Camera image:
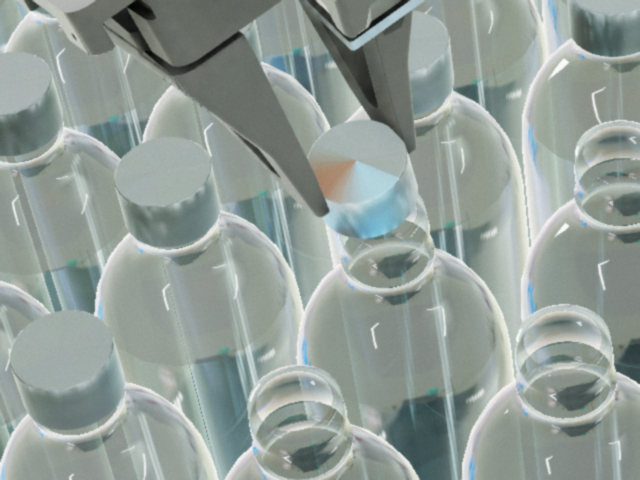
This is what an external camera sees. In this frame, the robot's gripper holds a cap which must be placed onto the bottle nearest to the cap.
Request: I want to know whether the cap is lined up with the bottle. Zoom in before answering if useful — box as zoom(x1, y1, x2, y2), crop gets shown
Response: zoom(290, 120, 470, 300)
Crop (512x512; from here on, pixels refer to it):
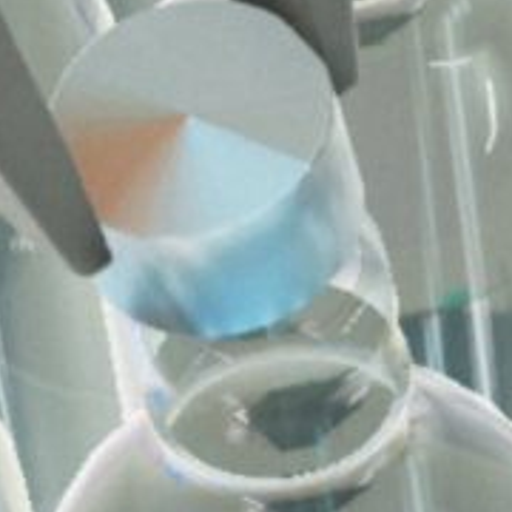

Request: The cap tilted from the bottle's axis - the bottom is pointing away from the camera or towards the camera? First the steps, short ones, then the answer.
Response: If it were straight, the cap would be seen about 45° from end-on
It's seen about 36° from end-on
Its back end leans 45 - 36 = 9° towards the camera, so its bottom points away from the camera
Answer: Away

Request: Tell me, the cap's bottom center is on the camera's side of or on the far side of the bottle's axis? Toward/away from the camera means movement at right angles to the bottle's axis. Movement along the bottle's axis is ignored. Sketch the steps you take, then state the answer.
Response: Bottom at (220, 215), bottle at (258, 264)
Gap along the axis ≈ 3.9 mm
Pushed straight on, it lands at (225, 243)
Its miss has a component of 25.3 px away from the camera
Scale that way ≈ 7.4 px/mm
Offset = 25.3 / 7.4 = 3.4 mm
Answer: Far side

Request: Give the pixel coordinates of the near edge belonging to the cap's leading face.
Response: (241, 333)

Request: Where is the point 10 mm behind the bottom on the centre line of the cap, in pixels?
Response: (201, 156)

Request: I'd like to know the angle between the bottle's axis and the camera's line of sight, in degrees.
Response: 44

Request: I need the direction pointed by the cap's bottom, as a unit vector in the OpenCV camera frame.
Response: [0.20, 0.54, 0.81]

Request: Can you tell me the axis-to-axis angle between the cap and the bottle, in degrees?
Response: 10
